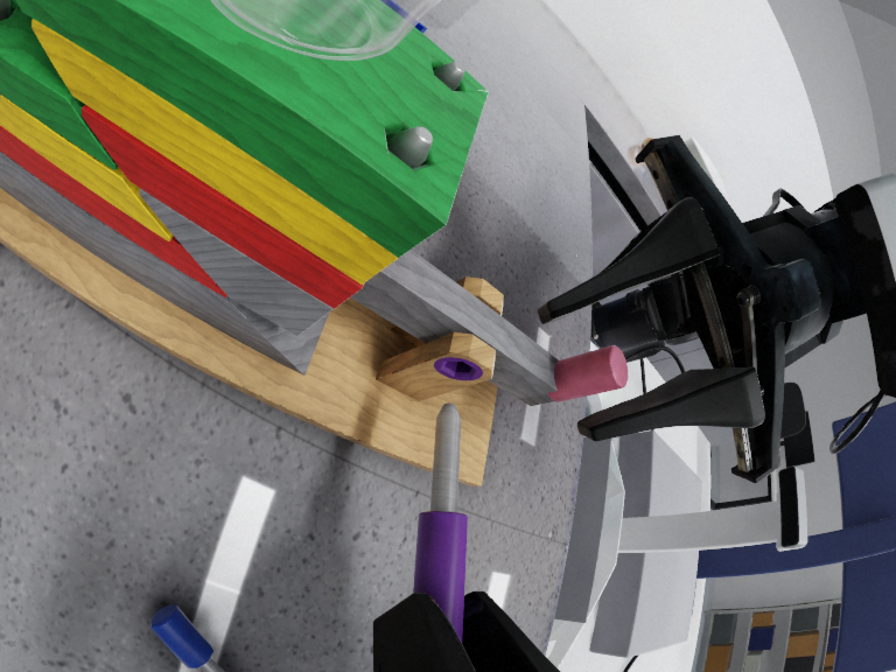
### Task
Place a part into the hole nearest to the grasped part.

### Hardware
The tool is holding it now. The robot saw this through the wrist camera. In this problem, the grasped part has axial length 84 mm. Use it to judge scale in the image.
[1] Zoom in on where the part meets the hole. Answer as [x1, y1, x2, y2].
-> [370, 330, 560, 520]
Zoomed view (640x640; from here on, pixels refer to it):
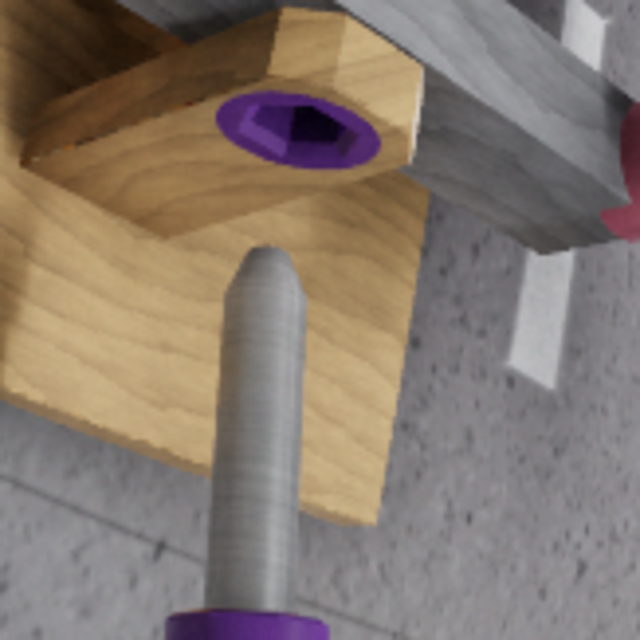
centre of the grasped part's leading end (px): (267, 252)
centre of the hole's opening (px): (298, 130)
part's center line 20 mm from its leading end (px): (257, 449)
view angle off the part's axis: 66°
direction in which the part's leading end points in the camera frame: [0.05, -0.82, 0.57]
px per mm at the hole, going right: 9.9
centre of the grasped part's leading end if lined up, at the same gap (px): (272, 252)
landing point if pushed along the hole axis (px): (293, 131)

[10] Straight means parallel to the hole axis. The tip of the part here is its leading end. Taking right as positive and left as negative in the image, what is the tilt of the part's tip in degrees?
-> -8°

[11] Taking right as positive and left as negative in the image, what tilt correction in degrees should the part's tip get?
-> 8°

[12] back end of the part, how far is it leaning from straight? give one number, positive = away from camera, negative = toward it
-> -4°
